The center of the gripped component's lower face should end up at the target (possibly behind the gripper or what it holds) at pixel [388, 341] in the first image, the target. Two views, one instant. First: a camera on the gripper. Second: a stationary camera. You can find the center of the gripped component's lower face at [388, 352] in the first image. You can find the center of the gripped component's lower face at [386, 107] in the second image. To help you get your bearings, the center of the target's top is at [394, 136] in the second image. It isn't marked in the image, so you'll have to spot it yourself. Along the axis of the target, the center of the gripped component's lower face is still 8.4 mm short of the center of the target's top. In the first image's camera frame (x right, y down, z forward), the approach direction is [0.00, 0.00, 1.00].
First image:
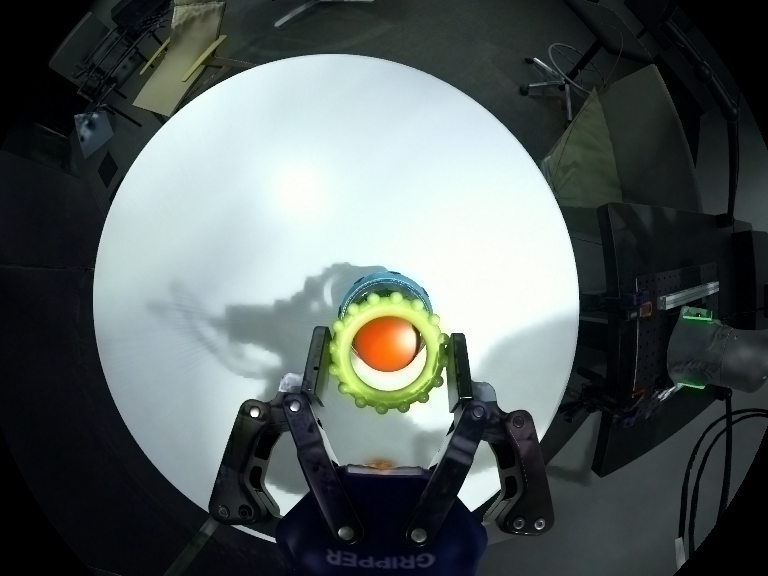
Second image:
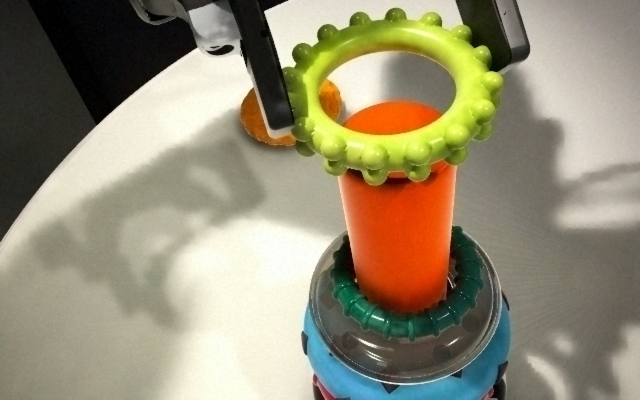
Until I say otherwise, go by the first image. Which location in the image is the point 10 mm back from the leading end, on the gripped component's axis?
[388, 355]

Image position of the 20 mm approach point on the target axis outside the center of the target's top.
[388, 348]

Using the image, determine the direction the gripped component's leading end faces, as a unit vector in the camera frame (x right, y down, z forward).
[0.00, 0.08, 1.00]

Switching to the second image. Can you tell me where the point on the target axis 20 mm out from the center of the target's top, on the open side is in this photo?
[391, 85]

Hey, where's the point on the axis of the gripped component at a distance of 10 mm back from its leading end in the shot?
[386, 83]

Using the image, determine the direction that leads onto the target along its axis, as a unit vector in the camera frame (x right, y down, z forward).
[0.13, 0.66, 0.74]

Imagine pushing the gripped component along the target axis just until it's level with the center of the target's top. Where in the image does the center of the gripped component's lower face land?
[388, 127]

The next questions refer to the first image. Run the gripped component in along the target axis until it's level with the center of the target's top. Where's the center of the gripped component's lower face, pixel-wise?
[388, 349]

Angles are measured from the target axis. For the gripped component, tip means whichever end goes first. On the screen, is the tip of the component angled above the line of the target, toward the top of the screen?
No

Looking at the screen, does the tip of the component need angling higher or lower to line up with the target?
Higher

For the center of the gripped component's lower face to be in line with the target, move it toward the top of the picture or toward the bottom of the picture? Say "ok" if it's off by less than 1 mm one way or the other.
Up

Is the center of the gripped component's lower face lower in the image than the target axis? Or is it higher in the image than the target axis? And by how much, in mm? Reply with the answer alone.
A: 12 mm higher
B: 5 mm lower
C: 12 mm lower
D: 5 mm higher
B

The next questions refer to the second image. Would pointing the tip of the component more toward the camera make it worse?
No

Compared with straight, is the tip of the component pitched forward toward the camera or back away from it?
The tip is pitched back away from the camera.
